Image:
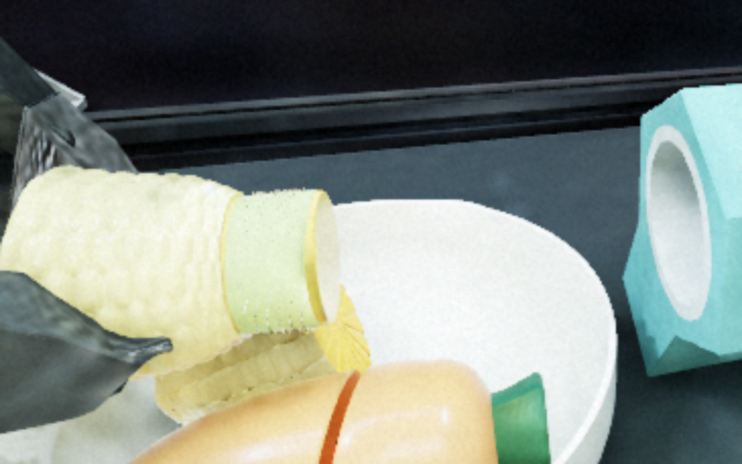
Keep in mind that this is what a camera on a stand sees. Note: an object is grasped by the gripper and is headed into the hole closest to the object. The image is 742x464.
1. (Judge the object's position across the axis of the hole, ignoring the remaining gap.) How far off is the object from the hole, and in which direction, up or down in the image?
2 mm up

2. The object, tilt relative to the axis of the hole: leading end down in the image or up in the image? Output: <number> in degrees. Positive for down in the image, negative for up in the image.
2.0

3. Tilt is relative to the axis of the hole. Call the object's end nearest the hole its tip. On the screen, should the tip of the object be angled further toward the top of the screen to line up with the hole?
Yes

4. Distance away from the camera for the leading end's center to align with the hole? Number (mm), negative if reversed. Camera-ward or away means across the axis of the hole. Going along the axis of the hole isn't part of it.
1

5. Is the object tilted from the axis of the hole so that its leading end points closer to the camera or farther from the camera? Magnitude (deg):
0.1 degrees closer
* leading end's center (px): (329, 256)
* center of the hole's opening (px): (674, 222)
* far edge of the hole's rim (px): (651, 225)
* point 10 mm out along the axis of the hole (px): (629, 228)
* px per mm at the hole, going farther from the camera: 1.4
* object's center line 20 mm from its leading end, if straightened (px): (207, 272)
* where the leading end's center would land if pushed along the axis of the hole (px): (674, 212)
